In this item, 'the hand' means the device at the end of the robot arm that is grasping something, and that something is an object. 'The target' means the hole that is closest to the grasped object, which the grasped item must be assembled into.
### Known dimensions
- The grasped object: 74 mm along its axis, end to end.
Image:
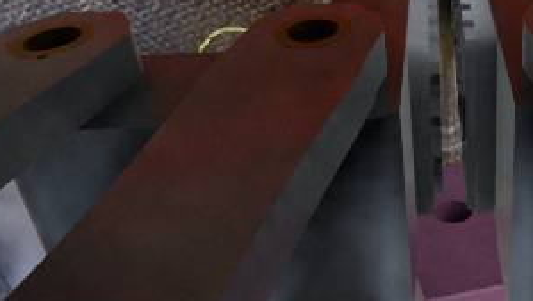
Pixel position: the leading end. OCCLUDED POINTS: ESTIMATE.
(448, 146)
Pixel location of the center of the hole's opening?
(452, 211)
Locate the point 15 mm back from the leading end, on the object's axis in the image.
(446, 77)
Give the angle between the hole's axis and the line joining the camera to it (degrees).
56
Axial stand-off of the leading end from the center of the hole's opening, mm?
20.4 mm
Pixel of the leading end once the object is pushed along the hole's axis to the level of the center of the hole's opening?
(450, 234)
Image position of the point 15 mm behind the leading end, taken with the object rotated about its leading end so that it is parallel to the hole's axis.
(446, 76)
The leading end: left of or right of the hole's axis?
left
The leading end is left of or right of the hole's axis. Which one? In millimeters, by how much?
0.6 mm left
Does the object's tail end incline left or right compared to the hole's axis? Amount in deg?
0°
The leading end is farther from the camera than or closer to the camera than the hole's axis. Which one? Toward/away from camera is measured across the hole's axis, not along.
closer
